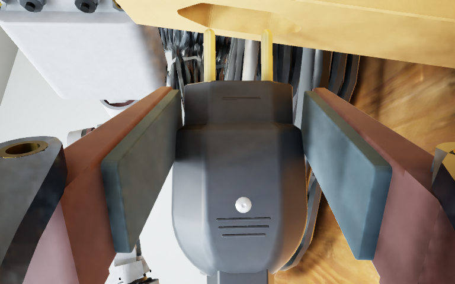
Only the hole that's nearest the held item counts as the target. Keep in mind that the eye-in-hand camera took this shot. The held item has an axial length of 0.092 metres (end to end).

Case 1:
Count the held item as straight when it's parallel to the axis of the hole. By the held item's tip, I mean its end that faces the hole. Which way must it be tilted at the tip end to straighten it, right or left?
right
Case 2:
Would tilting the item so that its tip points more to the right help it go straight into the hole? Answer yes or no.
yes
